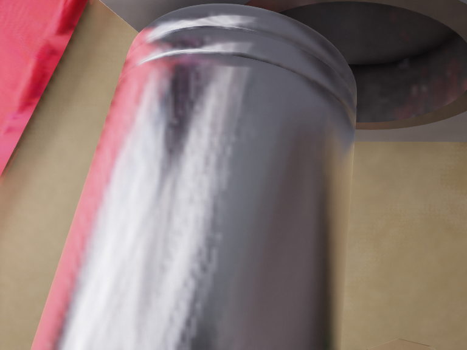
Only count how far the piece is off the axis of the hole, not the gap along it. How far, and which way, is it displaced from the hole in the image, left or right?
29.2 mm left

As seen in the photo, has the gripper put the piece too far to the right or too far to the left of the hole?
It has put it too far to the left.

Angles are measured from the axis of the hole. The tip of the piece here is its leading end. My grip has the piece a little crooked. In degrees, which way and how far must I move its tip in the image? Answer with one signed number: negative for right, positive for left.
-3°

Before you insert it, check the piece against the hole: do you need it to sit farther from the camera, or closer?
Farther

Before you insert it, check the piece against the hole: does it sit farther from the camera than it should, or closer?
Closer

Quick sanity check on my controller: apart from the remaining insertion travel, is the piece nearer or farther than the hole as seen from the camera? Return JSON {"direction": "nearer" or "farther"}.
{"direction": "nearer"}

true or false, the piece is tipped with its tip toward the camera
false

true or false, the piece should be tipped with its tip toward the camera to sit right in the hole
true
